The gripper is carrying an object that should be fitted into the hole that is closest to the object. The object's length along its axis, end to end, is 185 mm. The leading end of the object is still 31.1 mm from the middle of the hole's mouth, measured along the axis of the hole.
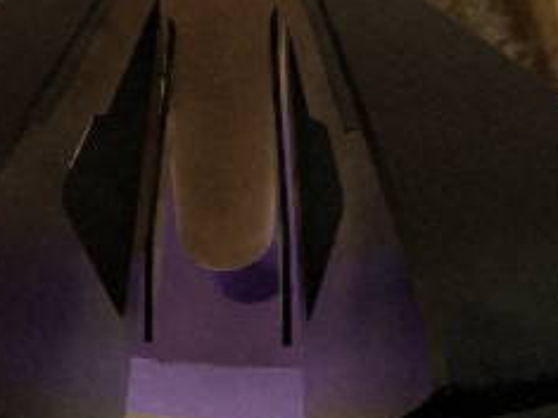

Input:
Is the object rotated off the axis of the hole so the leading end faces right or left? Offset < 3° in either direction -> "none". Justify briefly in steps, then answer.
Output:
Leading end at (225, 239)
50 mm back along its center line: (225, 51)
If it were straight, that would be at (181, 62)
The difference has a component of 45.3 px right
At about 6.48 px/mm, that's 45.3 / 6.48 = 7.0 mm
Its rear end leans asin(7.0 / 50) = 8° that way, so its leading end points left
So: Left

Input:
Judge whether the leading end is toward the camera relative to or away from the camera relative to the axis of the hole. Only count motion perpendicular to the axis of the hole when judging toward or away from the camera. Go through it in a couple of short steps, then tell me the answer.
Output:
Leading end at (225, 239), hole at (252, 270)
Gap along the axis ≈ 31.1 mm
Pushed straight in, it lands at (242, 306)
Its miss has a component of 33.2 px toward the camera
Scale that way ≈ 3.41 px/mm
Offset = 33.2 / 3.41 = 9.7 mm
So: Toward

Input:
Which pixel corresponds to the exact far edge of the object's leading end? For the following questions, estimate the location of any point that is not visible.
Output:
(217, 206)

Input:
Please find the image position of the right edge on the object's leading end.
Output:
(268, 232)

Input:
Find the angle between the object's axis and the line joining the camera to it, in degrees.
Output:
36°

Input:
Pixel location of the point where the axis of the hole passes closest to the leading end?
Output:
(237, 199)

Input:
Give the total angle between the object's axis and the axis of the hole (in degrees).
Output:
8°
